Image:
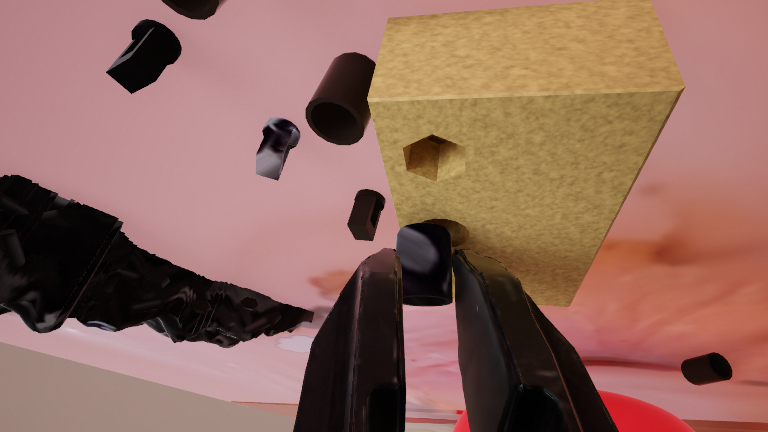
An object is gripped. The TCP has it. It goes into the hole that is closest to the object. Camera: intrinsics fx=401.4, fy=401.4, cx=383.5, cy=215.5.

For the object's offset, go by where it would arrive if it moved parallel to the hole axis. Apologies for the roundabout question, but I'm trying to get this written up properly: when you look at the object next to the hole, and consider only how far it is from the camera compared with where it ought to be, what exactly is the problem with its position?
It's too close to the camera

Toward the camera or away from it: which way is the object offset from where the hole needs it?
Toward

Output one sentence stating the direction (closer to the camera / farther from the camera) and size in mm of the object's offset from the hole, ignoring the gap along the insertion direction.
The object is 5 mm closer to the camera.

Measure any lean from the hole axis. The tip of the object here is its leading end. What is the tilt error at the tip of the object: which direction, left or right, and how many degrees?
Left, 5.4°

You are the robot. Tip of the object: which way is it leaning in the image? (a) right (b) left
b

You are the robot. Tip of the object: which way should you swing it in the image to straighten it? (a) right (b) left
a

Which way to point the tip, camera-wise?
Away from the camera.

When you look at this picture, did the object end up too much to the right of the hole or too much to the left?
left
